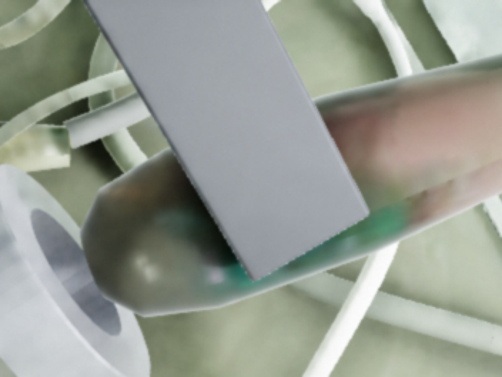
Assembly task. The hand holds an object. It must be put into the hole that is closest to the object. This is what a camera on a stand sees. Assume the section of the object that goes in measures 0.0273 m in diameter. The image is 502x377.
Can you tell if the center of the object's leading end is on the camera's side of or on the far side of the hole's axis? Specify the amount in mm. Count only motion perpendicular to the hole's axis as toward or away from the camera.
0.7 mm to the camera's side

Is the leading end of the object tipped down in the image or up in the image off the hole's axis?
up

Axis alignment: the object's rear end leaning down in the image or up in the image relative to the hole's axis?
down

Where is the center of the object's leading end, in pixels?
(88, 265)

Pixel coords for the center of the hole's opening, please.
(77, 272)

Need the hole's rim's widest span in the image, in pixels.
152

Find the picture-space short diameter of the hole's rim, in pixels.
37

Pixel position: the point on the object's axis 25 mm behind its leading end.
(209, 223)

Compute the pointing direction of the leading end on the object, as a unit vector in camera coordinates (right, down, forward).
[-0.95, 0.32, 0.05]

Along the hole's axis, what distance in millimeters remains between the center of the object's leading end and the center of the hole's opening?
2.7 mm

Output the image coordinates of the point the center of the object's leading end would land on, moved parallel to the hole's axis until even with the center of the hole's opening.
(77, 273)

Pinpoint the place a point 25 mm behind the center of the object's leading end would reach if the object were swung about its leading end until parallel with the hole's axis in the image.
(194, 194)

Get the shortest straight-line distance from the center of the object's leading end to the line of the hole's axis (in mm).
0.7
